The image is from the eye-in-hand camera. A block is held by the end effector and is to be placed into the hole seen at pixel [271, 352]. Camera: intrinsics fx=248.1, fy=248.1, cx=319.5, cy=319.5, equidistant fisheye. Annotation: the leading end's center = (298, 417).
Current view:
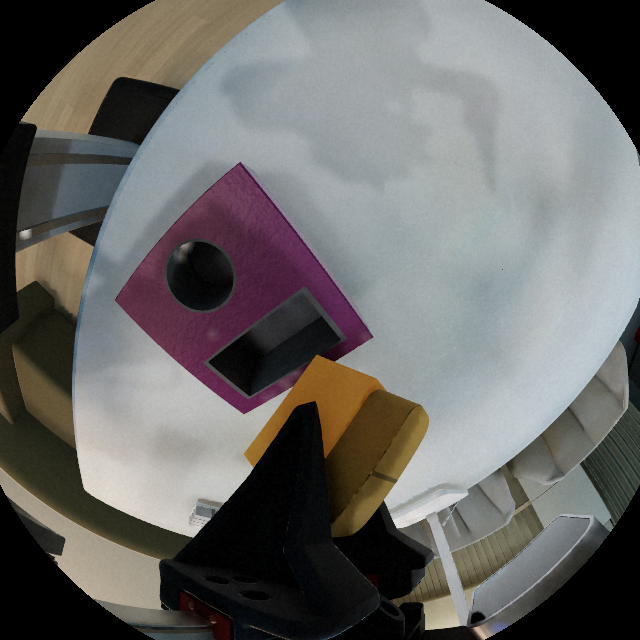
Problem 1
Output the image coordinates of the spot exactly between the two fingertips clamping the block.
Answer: (322, 419)
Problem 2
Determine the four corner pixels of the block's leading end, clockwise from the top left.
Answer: (316, 353), (346, 383), (283, 470), (242, 454)
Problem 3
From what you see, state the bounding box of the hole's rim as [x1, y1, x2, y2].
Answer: [207, 291, 341, 396]
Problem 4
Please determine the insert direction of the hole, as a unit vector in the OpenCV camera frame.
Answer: [-0.11, -0.48, 0.87]
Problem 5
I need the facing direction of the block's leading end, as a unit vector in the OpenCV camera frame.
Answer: [-0.62, -0.14, 0.77]
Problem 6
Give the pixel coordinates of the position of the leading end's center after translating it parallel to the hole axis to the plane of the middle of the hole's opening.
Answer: (297, 389)
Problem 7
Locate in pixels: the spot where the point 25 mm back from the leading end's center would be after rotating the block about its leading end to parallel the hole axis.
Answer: (301, 459)
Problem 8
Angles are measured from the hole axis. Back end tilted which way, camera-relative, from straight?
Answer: Toward the camera.
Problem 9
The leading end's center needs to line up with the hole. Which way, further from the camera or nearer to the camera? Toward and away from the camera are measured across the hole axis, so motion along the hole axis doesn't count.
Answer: Nearer
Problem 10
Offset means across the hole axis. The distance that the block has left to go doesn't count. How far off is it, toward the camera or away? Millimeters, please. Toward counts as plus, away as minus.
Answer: -27.0 mm
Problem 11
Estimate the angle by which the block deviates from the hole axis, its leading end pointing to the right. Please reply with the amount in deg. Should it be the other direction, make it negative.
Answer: -30
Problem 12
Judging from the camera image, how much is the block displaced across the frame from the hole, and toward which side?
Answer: 13.9 mm toward the right
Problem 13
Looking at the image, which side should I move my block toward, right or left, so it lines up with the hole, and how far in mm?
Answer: Left, 13.9 mm
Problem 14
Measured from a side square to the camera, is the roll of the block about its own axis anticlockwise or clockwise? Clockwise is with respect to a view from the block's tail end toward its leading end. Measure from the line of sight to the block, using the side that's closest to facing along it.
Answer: Anticlockwise
